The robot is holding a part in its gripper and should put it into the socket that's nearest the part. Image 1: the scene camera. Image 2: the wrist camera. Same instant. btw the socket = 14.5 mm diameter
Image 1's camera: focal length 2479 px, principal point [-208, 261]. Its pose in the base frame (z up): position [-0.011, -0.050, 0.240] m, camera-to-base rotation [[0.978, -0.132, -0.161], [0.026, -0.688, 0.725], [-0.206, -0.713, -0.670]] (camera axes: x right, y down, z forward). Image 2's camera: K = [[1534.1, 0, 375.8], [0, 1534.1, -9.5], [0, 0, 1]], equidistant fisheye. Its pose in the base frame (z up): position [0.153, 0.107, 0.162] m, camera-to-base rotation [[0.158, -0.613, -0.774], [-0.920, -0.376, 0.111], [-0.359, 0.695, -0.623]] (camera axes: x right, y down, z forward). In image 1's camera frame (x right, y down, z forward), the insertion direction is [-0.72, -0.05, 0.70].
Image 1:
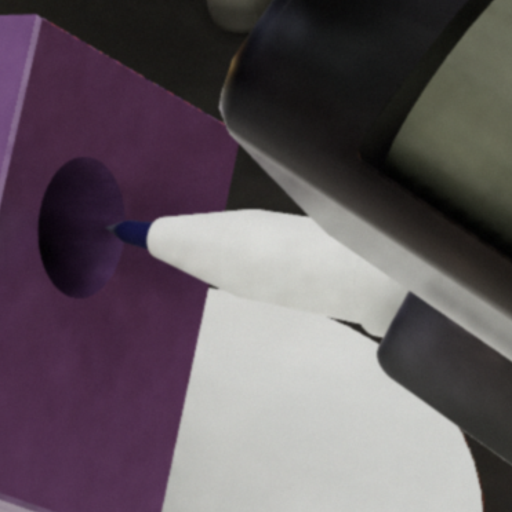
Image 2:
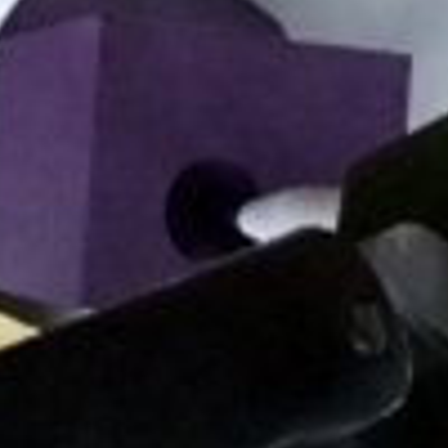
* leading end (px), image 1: [104, 227]
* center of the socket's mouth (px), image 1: [82, 227]
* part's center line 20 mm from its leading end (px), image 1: [265, 256]
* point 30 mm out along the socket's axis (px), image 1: [337, 241]
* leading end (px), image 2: [224, 215]
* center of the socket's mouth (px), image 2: [215, 212]
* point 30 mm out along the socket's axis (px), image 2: [323, 219]
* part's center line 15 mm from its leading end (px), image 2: [287, 221]
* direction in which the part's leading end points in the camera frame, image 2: [-0.59, 0.07, 0.80]
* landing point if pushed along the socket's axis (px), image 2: [214, 214]
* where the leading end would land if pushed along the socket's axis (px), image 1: [81, 226]

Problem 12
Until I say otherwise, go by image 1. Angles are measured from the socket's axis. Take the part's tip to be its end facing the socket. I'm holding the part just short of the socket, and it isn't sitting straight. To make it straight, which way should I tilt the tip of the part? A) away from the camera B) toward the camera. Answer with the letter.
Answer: B

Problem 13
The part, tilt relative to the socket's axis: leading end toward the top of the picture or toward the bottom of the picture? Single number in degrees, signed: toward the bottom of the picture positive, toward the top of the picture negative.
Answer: -6

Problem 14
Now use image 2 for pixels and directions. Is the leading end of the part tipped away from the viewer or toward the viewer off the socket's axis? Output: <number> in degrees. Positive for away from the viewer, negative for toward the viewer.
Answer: -6

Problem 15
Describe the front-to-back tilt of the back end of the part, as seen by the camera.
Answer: Leaning away from the camera
